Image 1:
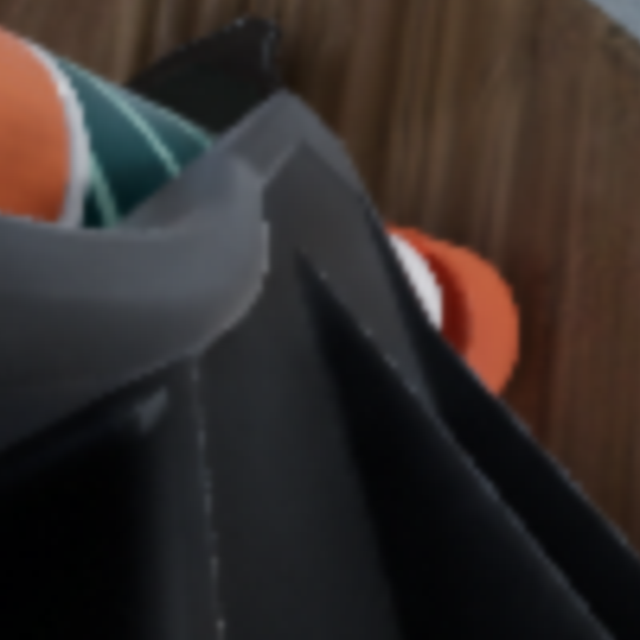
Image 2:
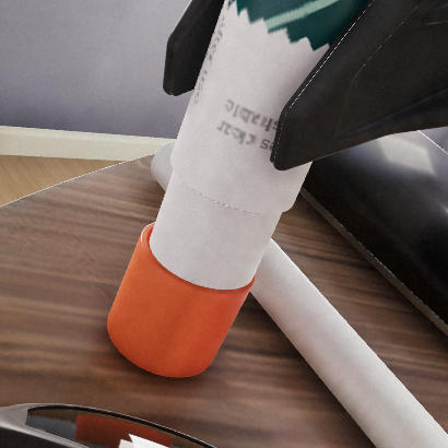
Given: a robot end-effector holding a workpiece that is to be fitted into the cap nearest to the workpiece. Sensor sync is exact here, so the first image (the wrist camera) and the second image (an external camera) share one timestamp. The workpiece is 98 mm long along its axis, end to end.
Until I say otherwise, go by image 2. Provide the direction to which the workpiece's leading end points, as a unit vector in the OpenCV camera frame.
[-0.34, 0.82, 0.46]
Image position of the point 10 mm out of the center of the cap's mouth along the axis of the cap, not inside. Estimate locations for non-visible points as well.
(216, 217)
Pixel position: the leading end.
(202, 255)
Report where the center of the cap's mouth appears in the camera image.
(199, 254)
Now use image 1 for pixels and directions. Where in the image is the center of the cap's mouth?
(381, 325)
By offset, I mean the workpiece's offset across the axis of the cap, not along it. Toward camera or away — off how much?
3 mm away from the camera.
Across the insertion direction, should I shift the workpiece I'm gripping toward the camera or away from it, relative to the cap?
I should shift it toward the camera.
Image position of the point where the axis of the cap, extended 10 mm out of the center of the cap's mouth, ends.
(351, 321)
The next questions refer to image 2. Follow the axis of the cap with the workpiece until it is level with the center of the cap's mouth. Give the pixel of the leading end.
(199, 261)
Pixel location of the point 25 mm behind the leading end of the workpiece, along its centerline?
(242, 153)
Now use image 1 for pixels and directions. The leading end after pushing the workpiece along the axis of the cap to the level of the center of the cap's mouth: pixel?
(364, 318)
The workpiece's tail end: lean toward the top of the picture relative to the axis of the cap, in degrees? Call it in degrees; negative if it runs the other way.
2.8
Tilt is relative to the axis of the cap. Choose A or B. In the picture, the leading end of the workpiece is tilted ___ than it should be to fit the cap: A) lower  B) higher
A
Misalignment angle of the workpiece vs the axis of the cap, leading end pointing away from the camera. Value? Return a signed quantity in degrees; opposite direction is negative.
1.0
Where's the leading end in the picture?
(360, 317)
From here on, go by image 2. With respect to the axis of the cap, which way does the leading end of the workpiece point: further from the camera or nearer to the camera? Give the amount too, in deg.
further, 0.5°
